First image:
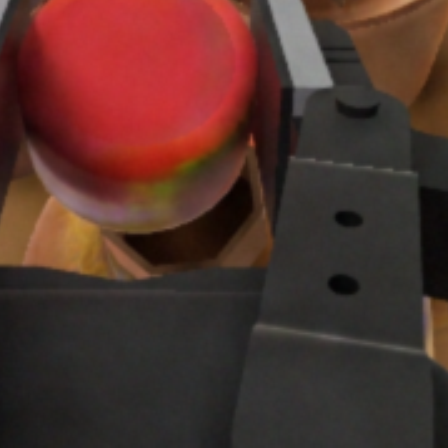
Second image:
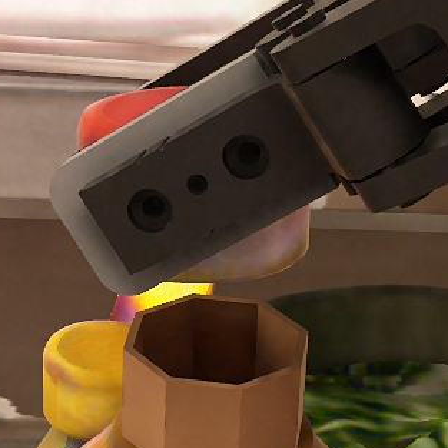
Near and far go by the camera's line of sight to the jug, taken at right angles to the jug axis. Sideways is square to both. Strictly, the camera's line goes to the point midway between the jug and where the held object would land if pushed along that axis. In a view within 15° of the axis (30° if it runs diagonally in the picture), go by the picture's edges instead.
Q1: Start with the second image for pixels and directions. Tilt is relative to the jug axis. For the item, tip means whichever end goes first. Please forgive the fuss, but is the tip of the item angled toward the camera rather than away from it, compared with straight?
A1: Yes
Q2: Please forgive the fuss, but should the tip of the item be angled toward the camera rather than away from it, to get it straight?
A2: No
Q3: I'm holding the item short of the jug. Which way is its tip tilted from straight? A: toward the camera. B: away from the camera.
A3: A
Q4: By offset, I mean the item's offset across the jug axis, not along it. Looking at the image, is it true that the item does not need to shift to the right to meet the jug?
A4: No
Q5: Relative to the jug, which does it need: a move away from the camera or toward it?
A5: away
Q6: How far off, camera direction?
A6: 3.0 mm too close to the camera.
